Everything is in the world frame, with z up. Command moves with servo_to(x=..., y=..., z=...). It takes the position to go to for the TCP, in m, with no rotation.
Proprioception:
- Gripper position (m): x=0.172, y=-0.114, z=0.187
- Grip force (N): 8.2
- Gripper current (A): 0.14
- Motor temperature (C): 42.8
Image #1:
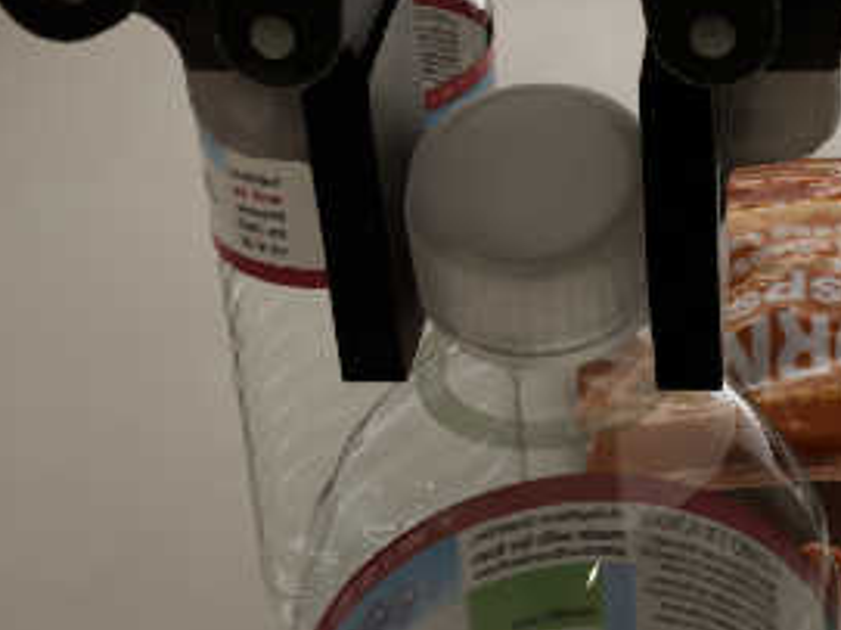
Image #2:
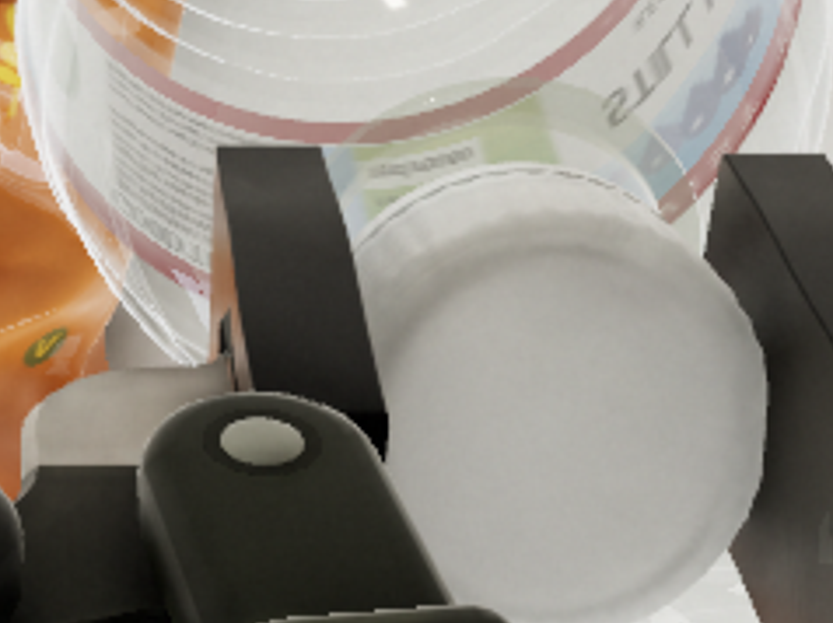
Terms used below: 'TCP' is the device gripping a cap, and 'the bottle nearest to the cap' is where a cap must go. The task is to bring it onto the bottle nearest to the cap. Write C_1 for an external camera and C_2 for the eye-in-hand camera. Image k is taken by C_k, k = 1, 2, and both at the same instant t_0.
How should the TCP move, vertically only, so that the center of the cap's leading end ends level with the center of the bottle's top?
servo_to(x=0.172, y=-0.114, z=0.175)
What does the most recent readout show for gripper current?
0.14 A
